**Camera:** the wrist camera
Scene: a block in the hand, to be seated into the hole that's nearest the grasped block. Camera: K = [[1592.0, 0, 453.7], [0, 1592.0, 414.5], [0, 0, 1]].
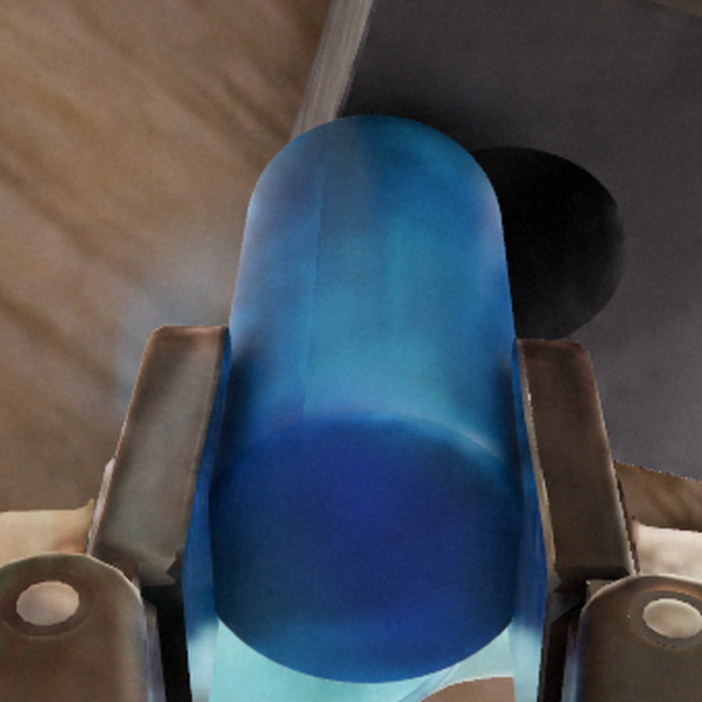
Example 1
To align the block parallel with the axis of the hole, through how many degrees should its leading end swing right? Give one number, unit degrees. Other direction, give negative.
1
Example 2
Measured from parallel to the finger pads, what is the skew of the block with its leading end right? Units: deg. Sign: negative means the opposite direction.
0
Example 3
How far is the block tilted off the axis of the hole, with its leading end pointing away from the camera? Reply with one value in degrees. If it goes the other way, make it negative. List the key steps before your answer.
Leading end at [374, 230]
50 mm back along its center line: [368, 490]
If it were straight, that would be at [366, 543]
The difference has a component of 49.7 px towards the camera
At about 7.87 px/mm, that's 49.7 / 7.87 = 6.3 mm
Its tail end leans asin(6.3 / 50) = 7° that way, so its leading end points away from the camera
=> 7
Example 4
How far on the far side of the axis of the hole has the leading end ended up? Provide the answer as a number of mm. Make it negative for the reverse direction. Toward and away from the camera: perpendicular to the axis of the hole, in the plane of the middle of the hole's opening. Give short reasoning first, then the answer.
Leading end at [374, 230], hole at [502, 254]
Gap along the axis ≈ 3.5 mm
Pushed straight in, it lands at [375, 213]
Its miss has a component of 45.0 px towards the camera
Scale that way ≈ 7.0 px/mm
Offset = 45.0 / 7.0 = 6.4 mm
=> -6.4
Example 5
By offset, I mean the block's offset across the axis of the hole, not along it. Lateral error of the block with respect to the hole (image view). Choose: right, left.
Left
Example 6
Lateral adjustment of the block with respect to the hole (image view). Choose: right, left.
Right
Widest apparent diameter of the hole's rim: 250 px
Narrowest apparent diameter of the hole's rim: 203 px
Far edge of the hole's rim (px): [502, 352]
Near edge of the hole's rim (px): [503, 146]
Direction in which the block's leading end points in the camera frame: [-0.03, -0.56, 0.83]
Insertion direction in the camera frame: [-0.02, -0.66, 0.75]
